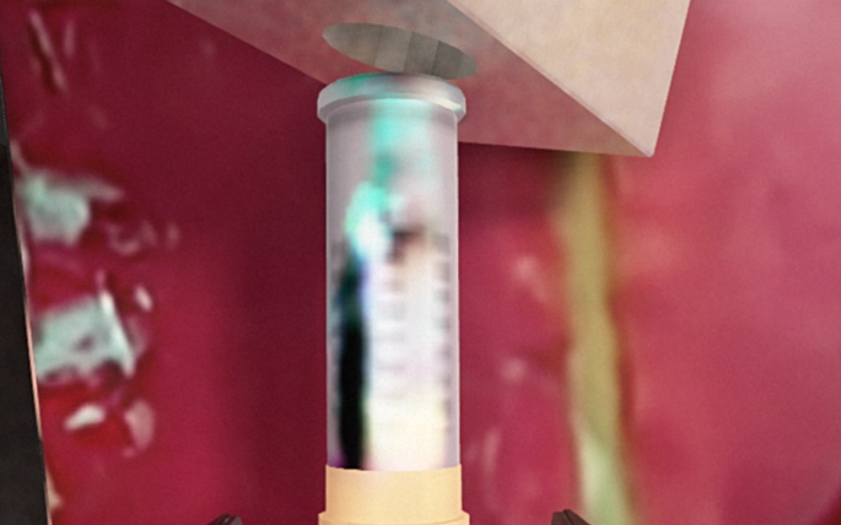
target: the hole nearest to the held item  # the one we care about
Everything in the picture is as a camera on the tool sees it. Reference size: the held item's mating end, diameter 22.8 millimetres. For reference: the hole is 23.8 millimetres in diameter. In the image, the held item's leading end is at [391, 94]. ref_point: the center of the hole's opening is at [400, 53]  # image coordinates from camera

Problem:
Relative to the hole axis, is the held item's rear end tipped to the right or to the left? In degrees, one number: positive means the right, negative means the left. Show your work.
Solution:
Leading end at [391, 94]
50 mm back along its center line: [392, 411]
If it were straight, that would be at [322, 402]
The difference has a component of 70.2 px to the right
At about 6.33 px/mm, that's 70.2 / 6.33 = 11.1 mm
Its rear end leans asin(11.1 / 50) = 13° that way, so its leading end points to the left
Final answer: 13

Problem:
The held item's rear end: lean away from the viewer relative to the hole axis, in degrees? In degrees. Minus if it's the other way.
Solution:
-5

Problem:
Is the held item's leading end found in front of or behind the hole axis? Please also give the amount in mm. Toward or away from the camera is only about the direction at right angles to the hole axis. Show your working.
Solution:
Leading end at [391, 94], hole at [400, 53]
Gap along the axis ≈ 5.0 mm
Pushed straight in, it lands at [398, 62]
Its miss has a component of 10.0 px away from the viewer
Scale that way ≈ 1.76 px/mm
Offset = 10.0 / 1.76 = 5.7 mm
Final answer: 5.7 mm behind

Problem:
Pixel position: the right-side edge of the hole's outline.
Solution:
[477, 71]

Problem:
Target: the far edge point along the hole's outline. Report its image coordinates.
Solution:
[395, 73]

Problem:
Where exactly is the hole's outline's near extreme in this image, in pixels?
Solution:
[405, 29]
